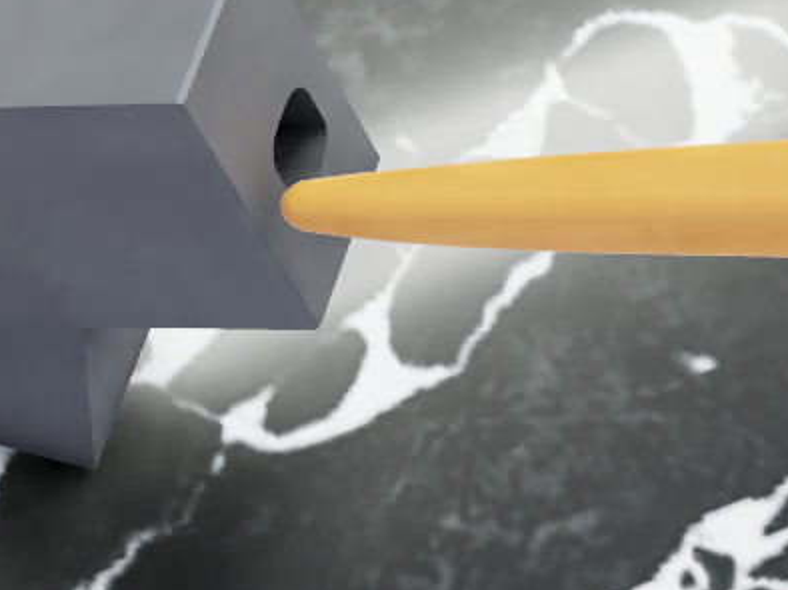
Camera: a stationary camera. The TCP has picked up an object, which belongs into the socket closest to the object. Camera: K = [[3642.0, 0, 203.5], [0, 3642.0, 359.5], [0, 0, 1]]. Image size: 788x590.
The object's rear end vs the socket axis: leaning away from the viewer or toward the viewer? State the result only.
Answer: Toward
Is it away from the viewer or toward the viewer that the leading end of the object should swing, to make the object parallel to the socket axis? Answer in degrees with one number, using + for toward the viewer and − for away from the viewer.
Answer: 8
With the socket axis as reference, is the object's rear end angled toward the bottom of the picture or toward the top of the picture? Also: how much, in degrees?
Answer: Up, 1°
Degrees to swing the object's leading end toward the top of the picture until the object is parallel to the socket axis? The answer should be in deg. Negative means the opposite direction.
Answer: 1
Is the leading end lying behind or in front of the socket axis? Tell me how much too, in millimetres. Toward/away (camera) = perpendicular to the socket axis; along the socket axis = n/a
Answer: In front, 7 mm
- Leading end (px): (284, 205)
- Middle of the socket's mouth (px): (301, 146)
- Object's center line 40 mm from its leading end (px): (688, 198)
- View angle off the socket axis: 62°
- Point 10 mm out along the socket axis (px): (402, 144)
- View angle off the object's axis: 54°
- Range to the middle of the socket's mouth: 32.2 cm
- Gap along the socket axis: 2 mm
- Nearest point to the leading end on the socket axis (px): (322, 145)
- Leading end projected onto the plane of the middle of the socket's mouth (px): (263, 206)
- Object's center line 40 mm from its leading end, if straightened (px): (719, 202)
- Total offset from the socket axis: 9 mm
